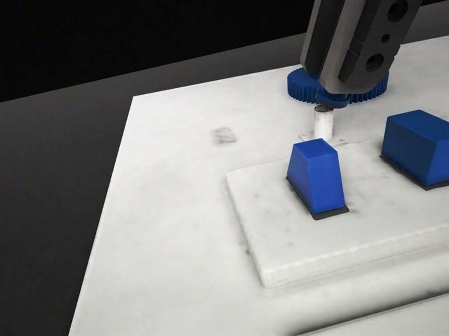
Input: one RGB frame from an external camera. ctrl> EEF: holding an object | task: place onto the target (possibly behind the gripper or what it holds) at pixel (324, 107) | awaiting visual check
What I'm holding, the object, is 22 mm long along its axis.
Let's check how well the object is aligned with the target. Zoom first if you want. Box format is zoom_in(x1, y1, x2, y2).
zoom_in(270, 50, 370, 150)
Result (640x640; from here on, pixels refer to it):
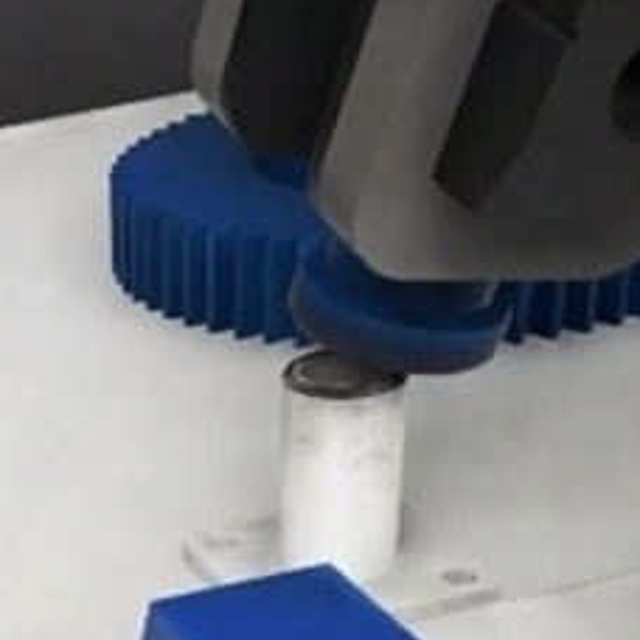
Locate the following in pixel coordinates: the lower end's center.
(389, 328)
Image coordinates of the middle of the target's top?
(345, 368)
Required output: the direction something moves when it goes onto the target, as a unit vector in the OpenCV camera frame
[0.14, 0.84, 0.53]
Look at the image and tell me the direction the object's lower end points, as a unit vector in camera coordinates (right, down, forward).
[-0.09, 0.77, 0.64]
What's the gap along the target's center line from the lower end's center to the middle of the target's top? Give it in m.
0.002 m
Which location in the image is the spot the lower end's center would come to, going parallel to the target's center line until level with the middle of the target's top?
(387, 356)
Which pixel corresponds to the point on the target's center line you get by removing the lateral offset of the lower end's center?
(346, 339)
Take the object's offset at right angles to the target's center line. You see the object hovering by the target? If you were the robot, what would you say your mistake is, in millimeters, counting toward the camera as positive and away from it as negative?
-2 mm
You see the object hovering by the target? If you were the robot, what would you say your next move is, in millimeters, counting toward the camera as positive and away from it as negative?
+2 mm
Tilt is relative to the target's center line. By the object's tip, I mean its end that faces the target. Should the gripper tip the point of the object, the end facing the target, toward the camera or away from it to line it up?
Toward the camera
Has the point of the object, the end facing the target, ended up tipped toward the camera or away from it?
Away from it
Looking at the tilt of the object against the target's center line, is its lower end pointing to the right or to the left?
left
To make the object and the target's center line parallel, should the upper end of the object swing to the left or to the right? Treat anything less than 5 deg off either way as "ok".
left
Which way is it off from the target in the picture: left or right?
Right
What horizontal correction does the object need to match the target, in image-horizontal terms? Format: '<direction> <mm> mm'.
left 3 mm
